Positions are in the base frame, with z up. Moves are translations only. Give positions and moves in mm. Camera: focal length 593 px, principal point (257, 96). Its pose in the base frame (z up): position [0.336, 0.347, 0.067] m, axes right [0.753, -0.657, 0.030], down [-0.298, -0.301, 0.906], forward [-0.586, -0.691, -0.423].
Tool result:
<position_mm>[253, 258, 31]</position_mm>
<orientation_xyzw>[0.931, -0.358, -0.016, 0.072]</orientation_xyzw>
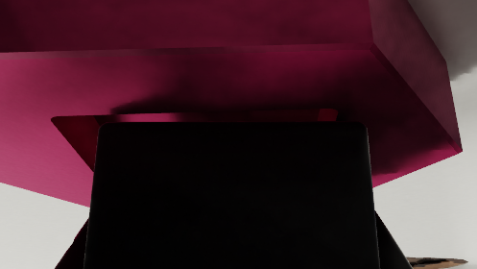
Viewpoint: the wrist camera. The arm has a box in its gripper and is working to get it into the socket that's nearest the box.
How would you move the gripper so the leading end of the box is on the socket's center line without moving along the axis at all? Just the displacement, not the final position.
[-8, 1, 0]
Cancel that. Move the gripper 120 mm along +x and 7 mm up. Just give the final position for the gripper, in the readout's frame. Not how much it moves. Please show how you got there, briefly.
Now at [253, 258, 31]
Move by [120, 0, 7]
x: 253 + 120 = 373
y: 258 + 0 = 258
z: 31 + 7 = 38
Final answer: [373, 258, 38]
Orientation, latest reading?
[0.931, -0.358, -0.016, 0.072]
